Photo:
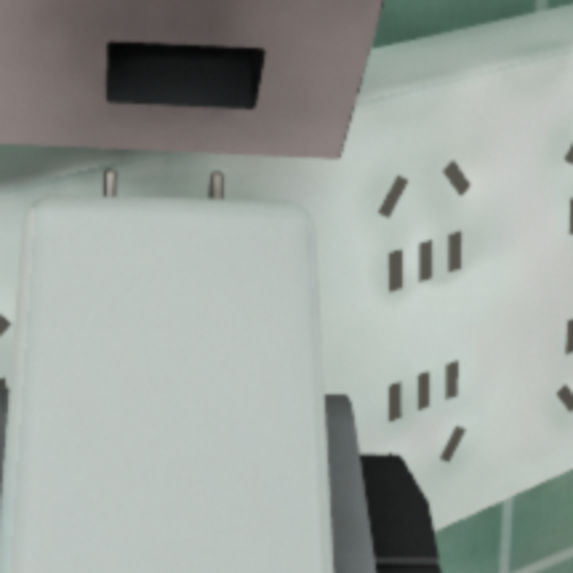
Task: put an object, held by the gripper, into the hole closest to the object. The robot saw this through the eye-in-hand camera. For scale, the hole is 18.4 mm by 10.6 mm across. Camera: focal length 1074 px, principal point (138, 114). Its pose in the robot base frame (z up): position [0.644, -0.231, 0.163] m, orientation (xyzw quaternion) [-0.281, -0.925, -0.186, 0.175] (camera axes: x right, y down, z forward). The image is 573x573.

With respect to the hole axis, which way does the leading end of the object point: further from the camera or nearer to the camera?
Nearer

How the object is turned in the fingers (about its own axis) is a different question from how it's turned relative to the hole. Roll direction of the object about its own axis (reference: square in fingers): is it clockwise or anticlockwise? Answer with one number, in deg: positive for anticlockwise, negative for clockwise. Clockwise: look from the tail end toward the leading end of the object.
0

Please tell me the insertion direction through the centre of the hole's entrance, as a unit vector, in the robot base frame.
[-0.61, -0.28, -0.74]

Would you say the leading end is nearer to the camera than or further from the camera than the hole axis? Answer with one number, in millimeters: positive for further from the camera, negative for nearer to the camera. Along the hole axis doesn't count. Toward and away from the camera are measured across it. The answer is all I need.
10.3

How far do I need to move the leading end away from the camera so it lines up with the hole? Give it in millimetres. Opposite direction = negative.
-10.3

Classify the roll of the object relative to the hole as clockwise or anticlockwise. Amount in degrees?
1° anticlockwise

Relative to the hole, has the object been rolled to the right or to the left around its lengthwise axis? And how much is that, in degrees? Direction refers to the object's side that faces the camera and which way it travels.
1° left

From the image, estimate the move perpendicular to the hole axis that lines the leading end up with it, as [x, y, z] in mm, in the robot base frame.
[-3.9, -7.7, 6.0]

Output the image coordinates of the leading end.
(163, 179)

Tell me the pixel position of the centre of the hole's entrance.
(183, 76)

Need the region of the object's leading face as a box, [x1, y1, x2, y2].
[103, 167, 223, 190]

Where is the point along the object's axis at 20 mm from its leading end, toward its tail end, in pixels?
(160, 342)

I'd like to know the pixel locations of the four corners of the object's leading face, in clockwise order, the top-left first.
(103, 167), (223, 170), (219, 190), (105, 188)

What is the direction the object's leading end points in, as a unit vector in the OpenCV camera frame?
[0.02, -0.90, 0.44]

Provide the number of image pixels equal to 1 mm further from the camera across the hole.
5.8

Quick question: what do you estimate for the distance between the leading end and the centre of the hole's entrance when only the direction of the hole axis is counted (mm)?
7.5

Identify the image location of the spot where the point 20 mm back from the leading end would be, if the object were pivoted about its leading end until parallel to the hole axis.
(160, 324)

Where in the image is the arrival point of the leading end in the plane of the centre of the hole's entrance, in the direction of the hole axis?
(164, 132)
